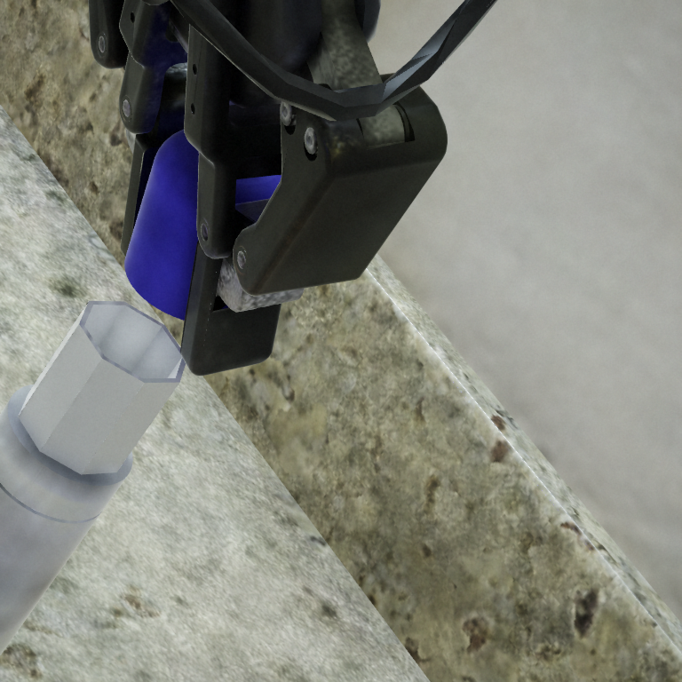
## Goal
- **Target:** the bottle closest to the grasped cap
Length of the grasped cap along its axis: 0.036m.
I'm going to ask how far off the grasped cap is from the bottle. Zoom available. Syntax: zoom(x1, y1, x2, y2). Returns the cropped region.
zoom(10, 130, 300, 420)
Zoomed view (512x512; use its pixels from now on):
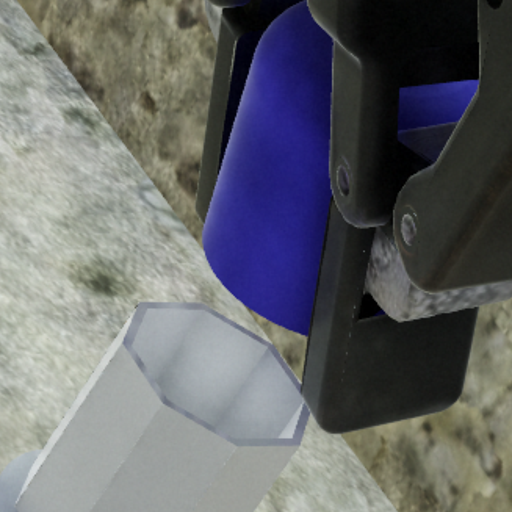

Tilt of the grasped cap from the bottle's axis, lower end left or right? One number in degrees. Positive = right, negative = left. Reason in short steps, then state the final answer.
Lower end at (330, 260)
10 mm back along its center line: (348, 203)
If it were straight, that would be at (366, 207)
The difference has a component of 17.2 px left
At about 7.37 px/mm, that's 17.2 / 7.37 = 2.3 mm
Its top leans asin(2.3 / 10) = 13° that way, so its lower end points right
=> 13

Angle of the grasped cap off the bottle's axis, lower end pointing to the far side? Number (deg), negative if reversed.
8

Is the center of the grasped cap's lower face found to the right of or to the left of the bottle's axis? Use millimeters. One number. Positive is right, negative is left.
4.1

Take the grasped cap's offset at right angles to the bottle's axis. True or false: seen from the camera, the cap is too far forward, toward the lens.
False

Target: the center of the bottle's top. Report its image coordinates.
(220, 373)

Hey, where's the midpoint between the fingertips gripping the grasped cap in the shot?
(323, 317)

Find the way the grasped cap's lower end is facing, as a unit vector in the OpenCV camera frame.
[-0.28, 0.76, 0.59]

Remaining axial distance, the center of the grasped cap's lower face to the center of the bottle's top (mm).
21.4 mm

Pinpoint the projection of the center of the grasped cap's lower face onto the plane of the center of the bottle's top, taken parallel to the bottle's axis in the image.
(256, 371)
